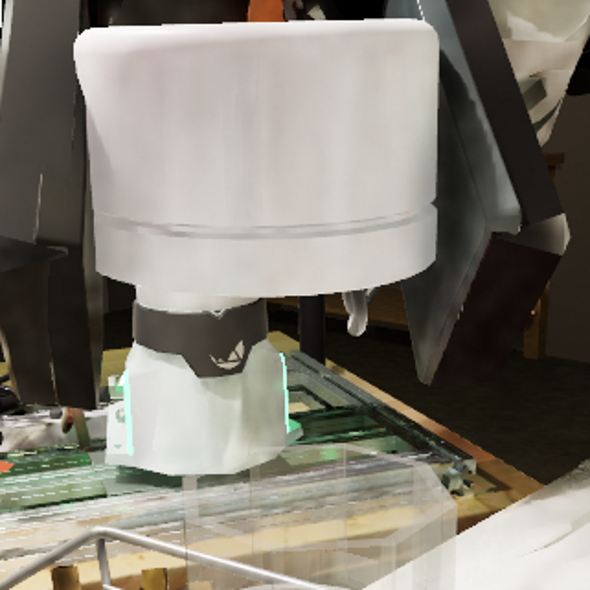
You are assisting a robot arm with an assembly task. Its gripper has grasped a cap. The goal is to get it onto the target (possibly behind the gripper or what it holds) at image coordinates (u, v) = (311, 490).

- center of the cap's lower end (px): [256, 252]
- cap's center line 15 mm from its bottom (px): [254, 79]
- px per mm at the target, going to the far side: 4.2
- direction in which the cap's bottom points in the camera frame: [0.03, 0.94, 0.34]
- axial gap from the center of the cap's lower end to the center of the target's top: 23 mm
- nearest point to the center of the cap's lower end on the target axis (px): [307, 252]
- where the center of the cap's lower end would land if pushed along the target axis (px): [263, 485]
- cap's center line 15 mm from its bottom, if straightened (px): [250, 79]
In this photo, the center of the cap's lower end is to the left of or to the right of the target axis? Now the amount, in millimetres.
left, 5 mm
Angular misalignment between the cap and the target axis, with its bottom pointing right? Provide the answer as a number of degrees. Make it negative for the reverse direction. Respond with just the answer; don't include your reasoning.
-1
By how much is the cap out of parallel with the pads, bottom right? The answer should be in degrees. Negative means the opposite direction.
+1
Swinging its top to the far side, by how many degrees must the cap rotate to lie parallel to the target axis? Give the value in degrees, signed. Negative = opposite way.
+4
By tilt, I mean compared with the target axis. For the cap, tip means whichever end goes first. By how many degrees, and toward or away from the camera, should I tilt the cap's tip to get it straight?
4 degrees, toward the camera.
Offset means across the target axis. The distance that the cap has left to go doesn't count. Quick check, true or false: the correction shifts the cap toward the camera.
True
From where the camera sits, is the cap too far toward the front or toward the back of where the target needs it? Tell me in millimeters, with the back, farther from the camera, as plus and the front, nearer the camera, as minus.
+1 mm
